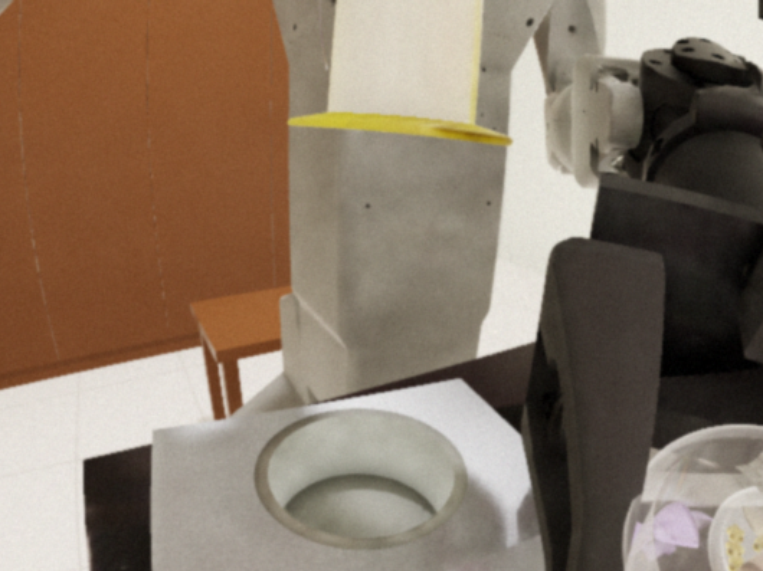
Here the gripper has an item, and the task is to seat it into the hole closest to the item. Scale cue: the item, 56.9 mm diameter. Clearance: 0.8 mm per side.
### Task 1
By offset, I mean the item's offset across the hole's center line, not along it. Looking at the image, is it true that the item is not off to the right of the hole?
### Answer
No
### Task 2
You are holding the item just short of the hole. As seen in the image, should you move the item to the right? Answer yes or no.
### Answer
No
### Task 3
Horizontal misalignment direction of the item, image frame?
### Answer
right
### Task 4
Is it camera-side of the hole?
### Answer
No.
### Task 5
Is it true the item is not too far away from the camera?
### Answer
No
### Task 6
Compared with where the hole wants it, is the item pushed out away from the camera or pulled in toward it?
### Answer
Pushed out
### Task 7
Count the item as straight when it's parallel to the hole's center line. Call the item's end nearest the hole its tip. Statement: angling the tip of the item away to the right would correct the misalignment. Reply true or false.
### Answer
true
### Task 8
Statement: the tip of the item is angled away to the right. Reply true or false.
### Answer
false
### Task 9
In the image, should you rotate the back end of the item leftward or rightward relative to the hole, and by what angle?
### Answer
Leftward, 3°
